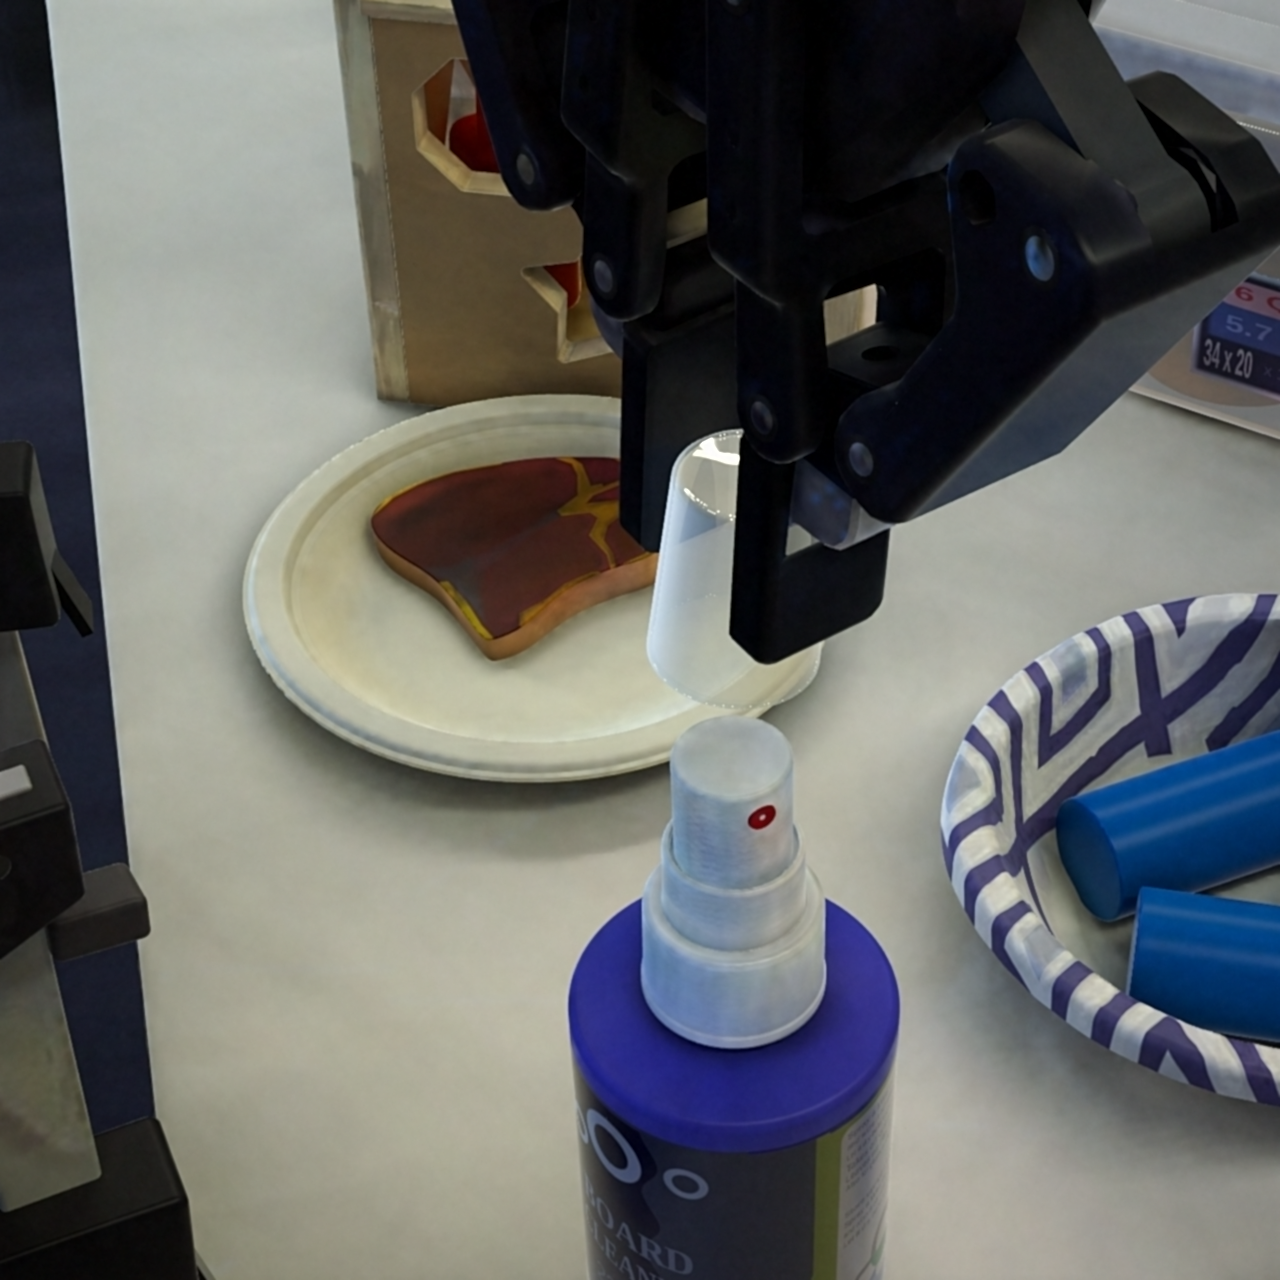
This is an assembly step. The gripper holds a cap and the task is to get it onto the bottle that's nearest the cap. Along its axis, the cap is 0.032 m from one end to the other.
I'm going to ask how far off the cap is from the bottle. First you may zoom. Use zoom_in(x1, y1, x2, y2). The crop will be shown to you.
zoom_in(550, 500, 920, 870)
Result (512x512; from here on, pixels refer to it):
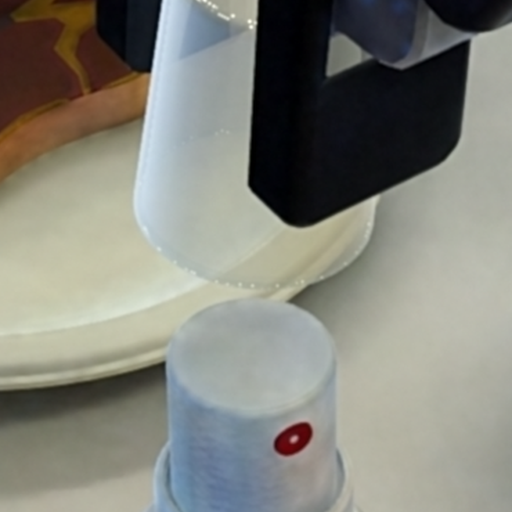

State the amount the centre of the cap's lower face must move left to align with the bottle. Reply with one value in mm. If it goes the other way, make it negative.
+0.2

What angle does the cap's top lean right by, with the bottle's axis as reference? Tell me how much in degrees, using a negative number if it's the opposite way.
+5

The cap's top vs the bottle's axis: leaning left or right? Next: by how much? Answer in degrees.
5° right

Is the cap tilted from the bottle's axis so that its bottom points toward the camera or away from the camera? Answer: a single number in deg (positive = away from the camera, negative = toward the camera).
0

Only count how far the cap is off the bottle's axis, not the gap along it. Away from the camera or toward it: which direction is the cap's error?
Away from the camera.

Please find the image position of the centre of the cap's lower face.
[253, 208]

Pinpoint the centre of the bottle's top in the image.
[251, 352]

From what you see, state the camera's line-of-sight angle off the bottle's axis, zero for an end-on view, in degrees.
46

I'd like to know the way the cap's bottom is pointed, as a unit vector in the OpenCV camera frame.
[-0.06, 0.74, 0.67]

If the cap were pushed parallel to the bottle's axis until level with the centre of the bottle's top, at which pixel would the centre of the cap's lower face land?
[253, 269]

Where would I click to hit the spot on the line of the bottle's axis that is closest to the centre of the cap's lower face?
[251, 291]
